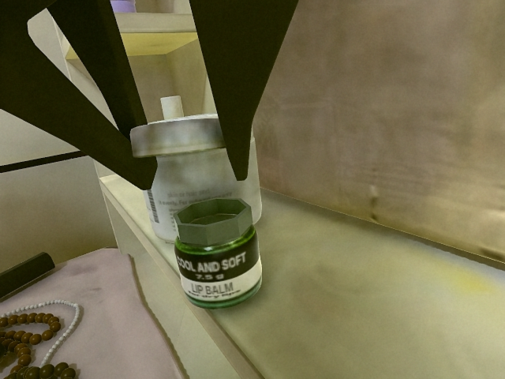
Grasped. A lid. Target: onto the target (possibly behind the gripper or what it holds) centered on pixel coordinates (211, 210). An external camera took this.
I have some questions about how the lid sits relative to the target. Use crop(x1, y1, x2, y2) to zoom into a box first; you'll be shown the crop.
crop(110, 70, 330, 290)
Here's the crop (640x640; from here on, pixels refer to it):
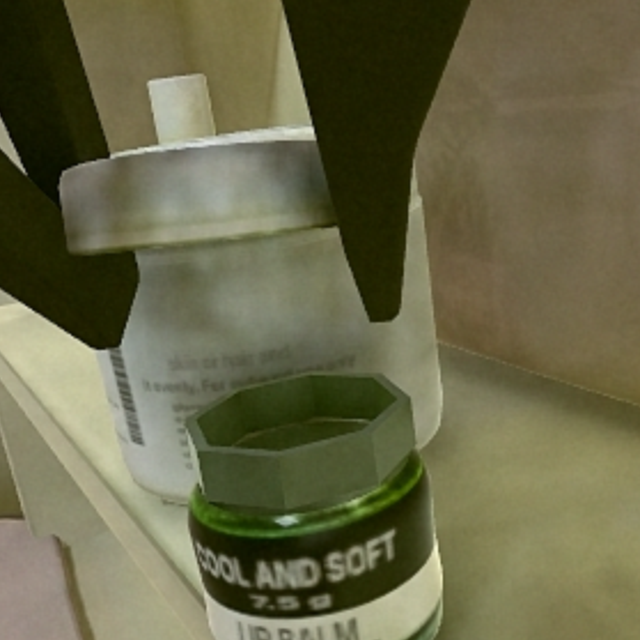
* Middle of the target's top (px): (296, 409)
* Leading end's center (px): (220, 239)
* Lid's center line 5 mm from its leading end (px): (214, 195)
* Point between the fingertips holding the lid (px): (250, 300)
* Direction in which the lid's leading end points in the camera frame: [0.11, 0.98, 0.14]
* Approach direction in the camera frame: [0.11, 0.95, 0.30]
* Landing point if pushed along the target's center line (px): (251, 412)
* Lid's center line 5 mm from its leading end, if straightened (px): (212, 195)

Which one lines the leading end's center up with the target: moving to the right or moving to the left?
Right

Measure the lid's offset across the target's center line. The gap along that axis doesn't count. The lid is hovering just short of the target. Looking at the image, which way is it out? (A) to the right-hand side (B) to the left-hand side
B

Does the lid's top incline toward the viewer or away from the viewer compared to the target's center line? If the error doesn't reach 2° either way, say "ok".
Away

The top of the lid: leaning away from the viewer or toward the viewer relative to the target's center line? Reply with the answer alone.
Away

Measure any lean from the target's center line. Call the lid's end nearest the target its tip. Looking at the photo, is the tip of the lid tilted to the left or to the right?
To the left.

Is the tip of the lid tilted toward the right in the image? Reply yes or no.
no

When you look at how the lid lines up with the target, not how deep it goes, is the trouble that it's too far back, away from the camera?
Yes

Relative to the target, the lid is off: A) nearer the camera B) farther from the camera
B
